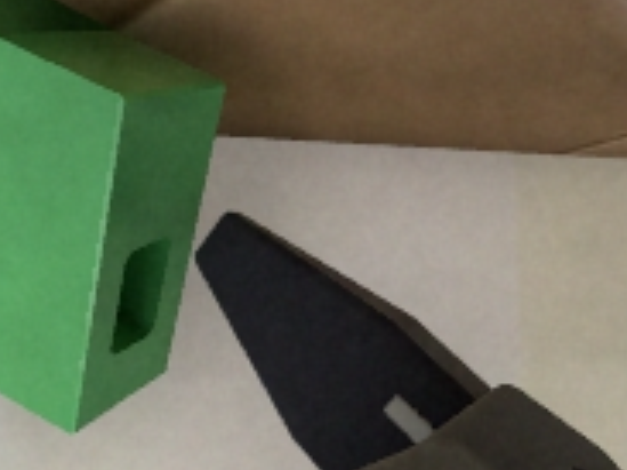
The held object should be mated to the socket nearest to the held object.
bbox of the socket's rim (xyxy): [109, 234, 172, 358]
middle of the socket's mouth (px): (140, 296)
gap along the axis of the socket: 7 mm

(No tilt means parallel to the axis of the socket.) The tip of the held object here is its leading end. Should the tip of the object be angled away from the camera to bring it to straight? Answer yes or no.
no

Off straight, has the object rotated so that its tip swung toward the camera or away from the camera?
Away from the camera

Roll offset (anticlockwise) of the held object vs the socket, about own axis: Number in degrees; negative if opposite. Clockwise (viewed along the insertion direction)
-16

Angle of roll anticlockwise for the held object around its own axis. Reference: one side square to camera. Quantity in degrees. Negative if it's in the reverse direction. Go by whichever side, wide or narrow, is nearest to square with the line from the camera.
24

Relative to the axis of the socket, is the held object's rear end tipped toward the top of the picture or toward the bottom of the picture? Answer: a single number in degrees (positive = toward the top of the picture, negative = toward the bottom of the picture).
-17
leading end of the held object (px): (213, 232)
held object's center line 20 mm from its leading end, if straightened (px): (350, 301)

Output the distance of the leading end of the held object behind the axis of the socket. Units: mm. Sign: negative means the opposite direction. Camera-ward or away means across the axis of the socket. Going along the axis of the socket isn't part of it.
-5

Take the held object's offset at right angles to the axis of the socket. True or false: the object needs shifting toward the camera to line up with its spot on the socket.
False
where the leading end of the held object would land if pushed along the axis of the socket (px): (170, 211)

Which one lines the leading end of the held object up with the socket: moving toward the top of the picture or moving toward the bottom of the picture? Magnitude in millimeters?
11 mm down

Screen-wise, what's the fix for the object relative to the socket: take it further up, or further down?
Take it further down on the screen.
